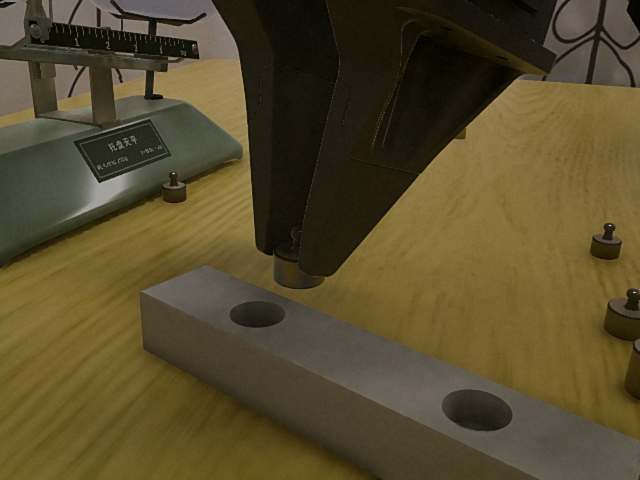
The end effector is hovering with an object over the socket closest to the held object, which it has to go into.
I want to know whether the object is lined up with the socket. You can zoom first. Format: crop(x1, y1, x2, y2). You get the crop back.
crop(190, 150, 410, 370)
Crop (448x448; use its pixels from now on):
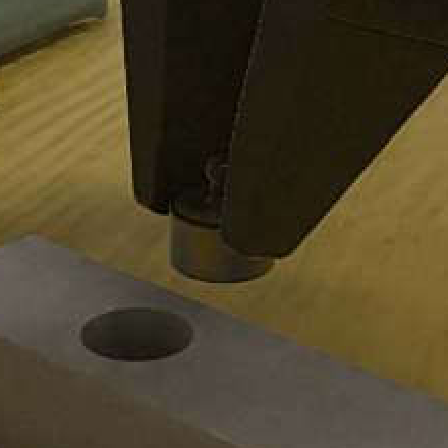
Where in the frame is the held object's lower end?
(222, 261)
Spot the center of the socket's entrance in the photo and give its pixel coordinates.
(137, 333)
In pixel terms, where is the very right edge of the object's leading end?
(275, 261)
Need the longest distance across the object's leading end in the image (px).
106
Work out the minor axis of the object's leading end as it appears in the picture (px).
47
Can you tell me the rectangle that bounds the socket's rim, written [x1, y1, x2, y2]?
[79, 307, 194, 362]
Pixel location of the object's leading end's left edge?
(169, 261)
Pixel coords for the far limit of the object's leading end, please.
(221, 238)
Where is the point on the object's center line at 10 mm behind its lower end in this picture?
(224, 194)
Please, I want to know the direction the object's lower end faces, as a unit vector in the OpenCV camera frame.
[-0.03, 0.92, 0.39]
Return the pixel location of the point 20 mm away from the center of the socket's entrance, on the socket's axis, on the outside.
(136, 196)
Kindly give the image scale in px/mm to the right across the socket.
7.5
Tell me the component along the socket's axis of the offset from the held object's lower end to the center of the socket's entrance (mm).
8.1
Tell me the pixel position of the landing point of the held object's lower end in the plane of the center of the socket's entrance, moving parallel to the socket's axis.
(221, 314)
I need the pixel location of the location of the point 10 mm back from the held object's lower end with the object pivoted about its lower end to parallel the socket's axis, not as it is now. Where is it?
(224, 193)
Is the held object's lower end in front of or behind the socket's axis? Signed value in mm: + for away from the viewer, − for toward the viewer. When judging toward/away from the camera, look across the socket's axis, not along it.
5.8
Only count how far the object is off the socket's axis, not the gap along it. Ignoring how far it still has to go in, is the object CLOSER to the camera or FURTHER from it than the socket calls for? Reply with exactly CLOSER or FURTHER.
FURTHER
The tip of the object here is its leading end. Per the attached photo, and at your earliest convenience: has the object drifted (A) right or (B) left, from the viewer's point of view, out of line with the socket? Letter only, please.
A
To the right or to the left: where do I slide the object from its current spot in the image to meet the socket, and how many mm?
To the left, 11.4 mm
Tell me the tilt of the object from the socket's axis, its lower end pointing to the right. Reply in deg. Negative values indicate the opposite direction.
0
